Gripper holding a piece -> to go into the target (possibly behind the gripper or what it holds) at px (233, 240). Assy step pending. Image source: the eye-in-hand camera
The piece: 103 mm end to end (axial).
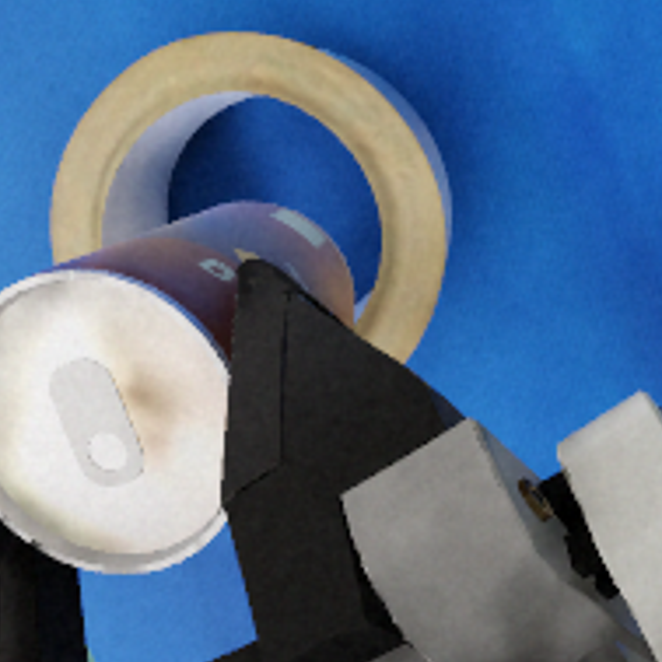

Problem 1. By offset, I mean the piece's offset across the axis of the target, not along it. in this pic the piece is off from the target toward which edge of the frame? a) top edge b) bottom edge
b

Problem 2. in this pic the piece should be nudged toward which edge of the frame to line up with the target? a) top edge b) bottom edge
a

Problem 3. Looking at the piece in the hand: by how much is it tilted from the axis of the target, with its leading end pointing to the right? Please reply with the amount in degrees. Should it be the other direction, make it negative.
+1

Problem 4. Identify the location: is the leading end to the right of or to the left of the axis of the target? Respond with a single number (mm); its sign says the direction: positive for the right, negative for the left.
+7.6
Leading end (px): (258, 298)
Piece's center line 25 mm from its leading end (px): (230, 320)
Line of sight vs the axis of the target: 18°

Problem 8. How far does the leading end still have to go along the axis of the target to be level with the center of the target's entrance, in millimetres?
Can't tell exactly at this size: probably 0 to 10 mm. A closer look would settle it.
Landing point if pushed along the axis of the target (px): (262, 295)
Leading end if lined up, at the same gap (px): (229, 242)
